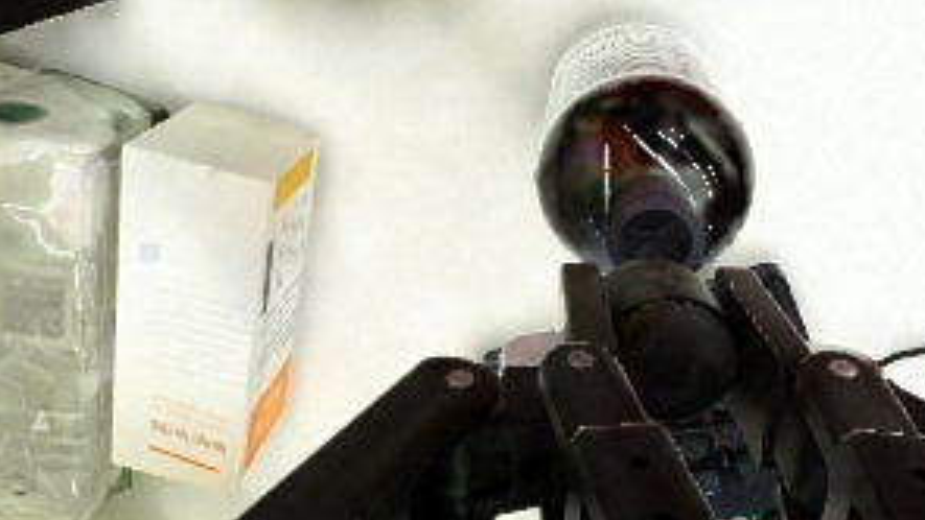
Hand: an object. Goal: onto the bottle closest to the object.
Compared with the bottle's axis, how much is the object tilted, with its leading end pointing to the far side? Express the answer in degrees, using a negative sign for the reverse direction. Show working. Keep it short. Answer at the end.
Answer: If it were straight, the object would be seen about 31° from end-on
It's seen about 26° from end-on
Its tail end leans 31 - 26 = 5° to the near side, so its leading end points to the far side
So: 5
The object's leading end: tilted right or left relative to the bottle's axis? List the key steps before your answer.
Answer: Leading end at [648, 317]
20 mm back along its center line: [668, 362]
If it were straight, that would be at [655, 373]
The difference has a component of 14.1 px right
At about 5.53 px/mm, that's 14.1 / 5.53 = 2.5 mm
Its tail end leans asin(2.5 / 20) = 7° that way, so its leading end points left
So: left
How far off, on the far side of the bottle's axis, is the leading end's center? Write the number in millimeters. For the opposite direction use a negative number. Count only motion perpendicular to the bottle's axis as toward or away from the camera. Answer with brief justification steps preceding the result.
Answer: Leading end at [648, 317], bottle at [655, 242]
Gap along the axis ≈ 20.6 mm
Pushed straight on, it lands at [642, 271]
Its miss has a component of 27.3 px to the far side
Scale that way ≈ 3.91 px/mm
Offset = 27.3 / 3.91 = 7.0 mm
So: 7.0
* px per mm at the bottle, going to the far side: 4.0
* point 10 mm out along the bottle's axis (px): [658, 262]
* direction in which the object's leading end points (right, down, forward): [0.03, -0.27, 0.96]
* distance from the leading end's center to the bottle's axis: 8.0 mm
